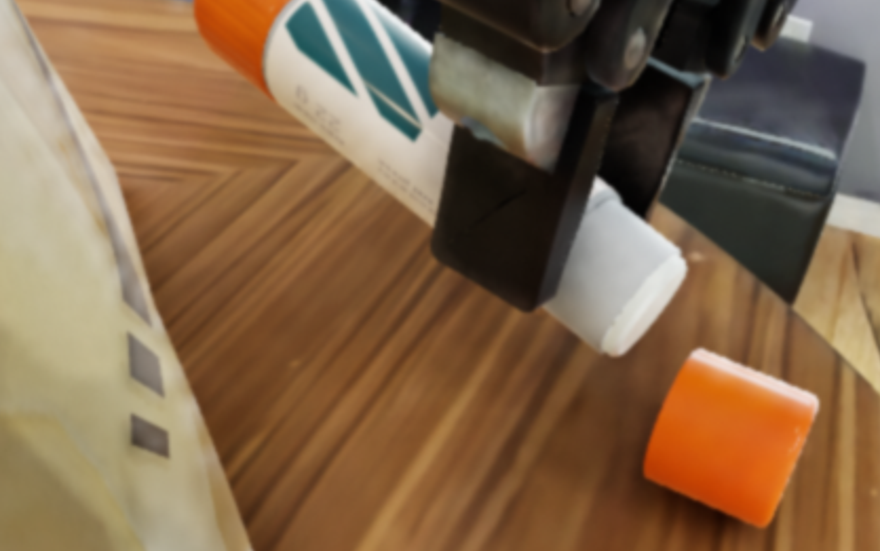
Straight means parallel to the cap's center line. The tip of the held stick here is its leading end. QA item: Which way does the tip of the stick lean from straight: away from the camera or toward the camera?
The tip leans 8° away from the camera.

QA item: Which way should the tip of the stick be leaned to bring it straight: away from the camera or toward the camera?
The tip should be leaned 8° toward the camera.

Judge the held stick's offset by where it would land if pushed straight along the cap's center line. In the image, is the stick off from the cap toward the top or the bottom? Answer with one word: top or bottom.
top

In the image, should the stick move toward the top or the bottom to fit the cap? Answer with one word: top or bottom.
bottom

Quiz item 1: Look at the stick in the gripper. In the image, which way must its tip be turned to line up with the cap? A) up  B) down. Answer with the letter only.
A

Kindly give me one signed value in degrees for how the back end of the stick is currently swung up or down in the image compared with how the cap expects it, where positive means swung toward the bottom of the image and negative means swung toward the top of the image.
-16°
